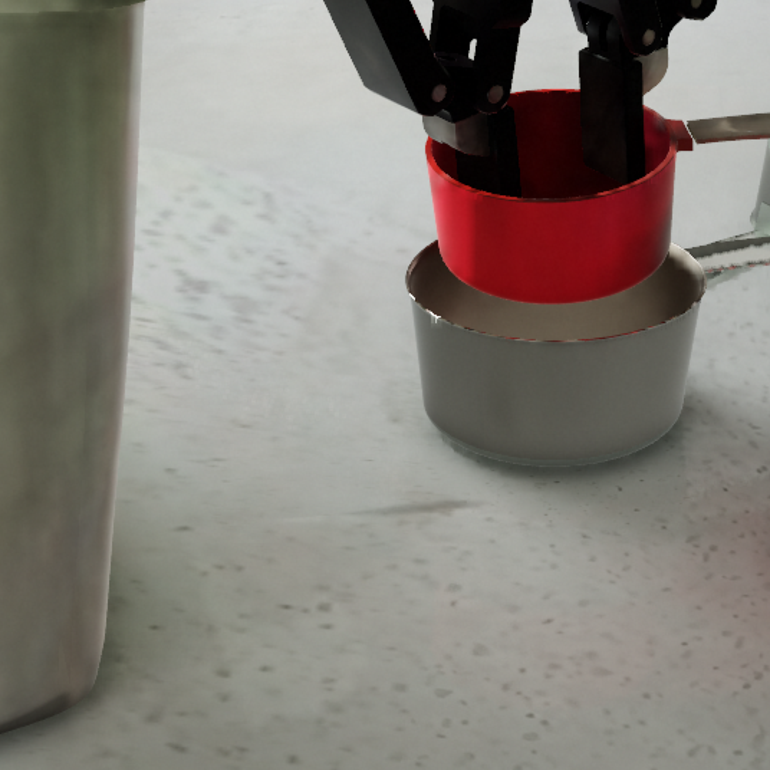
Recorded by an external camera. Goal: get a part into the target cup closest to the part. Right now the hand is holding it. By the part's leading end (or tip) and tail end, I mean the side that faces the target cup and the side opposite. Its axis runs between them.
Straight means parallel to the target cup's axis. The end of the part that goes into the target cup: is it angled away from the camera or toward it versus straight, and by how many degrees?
Away from the camera, 3°
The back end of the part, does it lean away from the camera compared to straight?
No
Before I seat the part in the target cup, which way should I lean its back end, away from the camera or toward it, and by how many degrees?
Away from the camera, by 3 degrees.
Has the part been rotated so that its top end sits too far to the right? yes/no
no
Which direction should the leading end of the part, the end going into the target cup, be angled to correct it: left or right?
left
